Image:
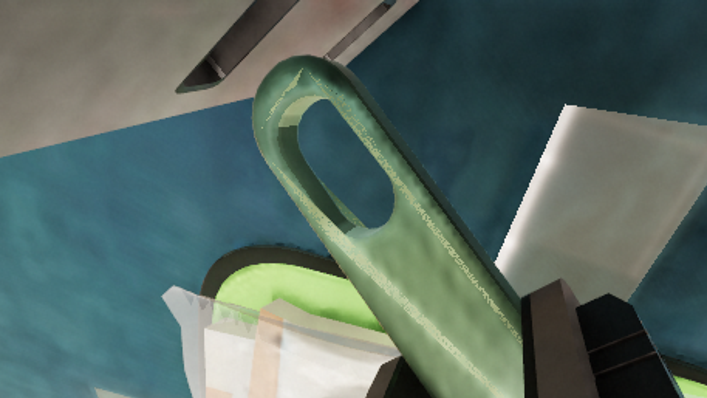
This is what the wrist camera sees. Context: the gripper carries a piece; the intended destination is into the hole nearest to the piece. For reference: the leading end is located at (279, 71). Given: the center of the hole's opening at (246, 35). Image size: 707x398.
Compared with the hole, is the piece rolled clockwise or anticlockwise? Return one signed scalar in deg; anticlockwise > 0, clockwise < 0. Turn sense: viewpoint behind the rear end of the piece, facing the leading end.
0
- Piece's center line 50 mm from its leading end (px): (461, 339)
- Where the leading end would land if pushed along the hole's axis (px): (249, 31)
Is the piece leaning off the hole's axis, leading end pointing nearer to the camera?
No
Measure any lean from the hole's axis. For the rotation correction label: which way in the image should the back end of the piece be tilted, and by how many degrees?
Right, 3°
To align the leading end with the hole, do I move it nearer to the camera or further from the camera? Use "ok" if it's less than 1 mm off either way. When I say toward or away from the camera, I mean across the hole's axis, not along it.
ok
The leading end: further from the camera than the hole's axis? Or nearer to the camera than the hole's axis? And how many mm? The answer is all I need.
Nearer, 0.4 mm
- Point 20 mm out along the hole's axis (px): (337, 156)
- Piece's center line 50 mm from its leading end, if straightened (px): (462, 315)
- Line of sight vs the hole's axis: 73°
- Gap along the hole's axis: 6.0 mm
